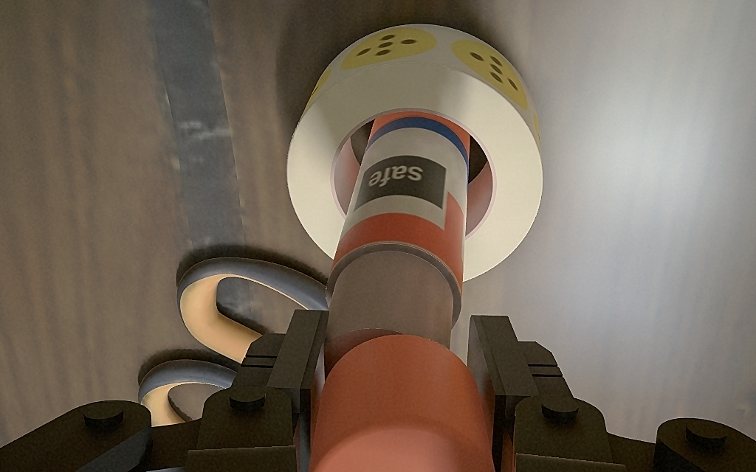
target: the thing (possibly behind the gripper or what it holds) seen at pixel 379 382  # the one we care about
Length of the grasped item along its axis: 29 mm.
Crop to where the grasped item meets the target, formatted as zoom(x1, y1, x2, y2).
zoom(200, 122, 550, 472)
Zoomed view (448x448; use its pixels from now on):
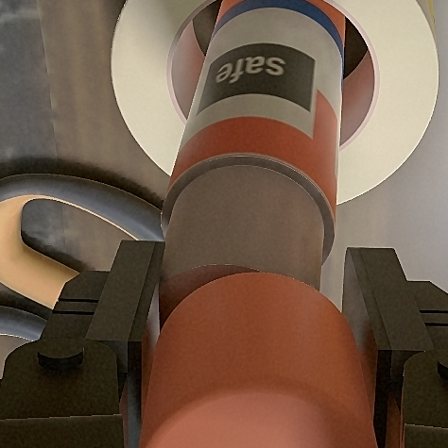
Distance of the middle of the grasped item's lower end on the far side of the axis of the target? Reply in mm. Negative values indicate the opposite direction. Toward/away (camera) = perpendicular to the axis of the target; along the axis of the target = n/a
-0.5
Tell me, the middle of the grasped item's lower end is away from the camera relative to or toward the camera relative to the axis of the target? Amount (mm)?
Toward, 0.5 mm
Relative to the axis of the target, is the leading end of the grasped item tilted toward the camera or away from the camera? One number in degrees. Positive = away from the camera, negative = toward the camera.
17
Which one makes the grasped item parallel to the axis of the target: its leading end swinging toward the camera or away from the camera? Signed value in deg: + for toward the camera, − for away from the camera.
17
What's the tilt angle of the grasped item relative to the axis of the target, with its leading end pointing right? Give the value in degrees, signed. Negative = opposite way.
-4
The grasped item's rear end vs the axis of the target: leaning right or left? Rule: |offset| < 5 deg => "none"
none
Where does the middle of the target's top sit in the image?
(229, 332)
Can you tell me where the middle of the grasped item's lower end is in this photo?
(256, 367)
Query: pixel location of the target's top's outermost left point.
(142, 319)
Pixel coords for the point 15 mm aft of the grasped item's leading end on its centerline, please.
(257, 426)
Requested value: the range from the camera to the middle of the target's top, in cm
14.8 cm
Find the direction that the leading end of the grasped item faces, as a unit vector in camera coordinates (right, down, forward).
[0.02, -0.27, 0.96]
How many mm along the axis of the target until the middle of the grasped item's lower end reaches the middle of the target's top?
6.2 mm
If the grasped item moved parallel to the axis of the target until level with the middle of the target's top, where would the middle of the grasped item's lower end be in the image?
(260, 334)
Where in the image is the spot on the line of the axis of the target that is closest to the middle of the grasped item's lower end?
(223, 365)
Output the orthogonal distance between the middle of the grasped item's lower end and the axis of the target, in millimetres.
4.3 mm
